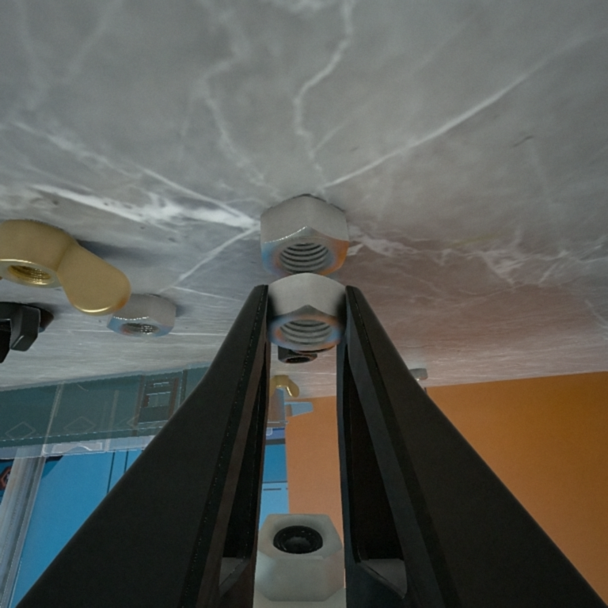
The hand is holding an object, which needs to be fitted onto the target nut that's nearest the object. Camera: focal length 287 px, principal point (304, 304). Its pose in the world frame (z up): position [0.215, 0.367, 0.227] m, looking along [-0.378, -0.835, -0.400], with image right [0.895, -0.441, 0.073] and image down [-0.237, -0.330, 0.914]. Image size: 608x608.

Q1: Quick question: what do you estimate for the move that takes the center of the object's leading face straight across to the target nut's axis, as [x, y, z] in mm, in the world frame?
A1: [3.5, 6.9, 0.0]
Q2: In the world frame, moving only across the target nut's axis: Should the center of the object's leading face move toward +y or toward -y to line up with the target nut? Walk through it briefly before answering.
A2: Move to the right ≈ 0.4 mm, along [0.92, -0.40, 0.00]
Move further from the camera ≈ -7.8 mm, along [-0.40, -0.92, 0.00]
y: 0.4 × -0.4 + -7.8 × -0.92 = 7.0 mm
Answer: +y
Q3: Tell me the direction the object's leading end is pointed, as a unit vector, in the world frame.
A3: [0.00, -0.17, -0.98]
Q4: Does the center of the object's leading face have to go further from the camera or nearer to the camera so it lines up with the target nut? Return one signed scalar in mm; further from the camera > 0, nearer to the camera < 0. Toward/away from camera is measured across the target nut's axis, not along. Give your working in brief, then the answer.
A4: Leading end at (306, 297), target nut at (304, 260)
Gap along the axis ≈ 7.8 mm
Pushed straight on, it lands at (304, 274)
Its miss has a component of 13.6 px further from the camera
Scale that way ≈ 1.75 px/mm
Offset = 13.6 / 1.75 = 7.8 mm
Answer: -7.8
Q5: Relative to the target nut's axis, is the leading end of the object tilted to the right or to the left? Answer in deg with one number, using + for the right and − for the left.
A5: 4
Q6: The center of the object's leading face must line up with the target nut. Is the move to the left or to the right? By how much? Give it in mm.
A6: right, 0.4 mm
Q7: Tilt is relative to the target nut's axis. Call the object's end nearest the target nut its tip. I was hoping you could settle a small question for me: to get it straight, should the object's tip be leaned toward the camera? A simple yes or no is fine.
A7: Yes
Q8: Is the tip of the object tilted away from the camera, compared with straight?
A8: Yes
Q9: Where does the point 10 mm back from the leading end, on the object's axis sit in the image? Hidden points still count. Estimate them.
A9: (306, 327)
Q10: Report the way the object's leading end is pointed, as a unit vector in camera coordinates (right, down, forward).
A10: [0.01, -0.84, 0.54]
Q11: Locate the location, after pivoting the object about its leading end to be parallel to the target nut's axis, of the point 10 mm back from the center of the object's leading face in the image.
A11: (308, 329)
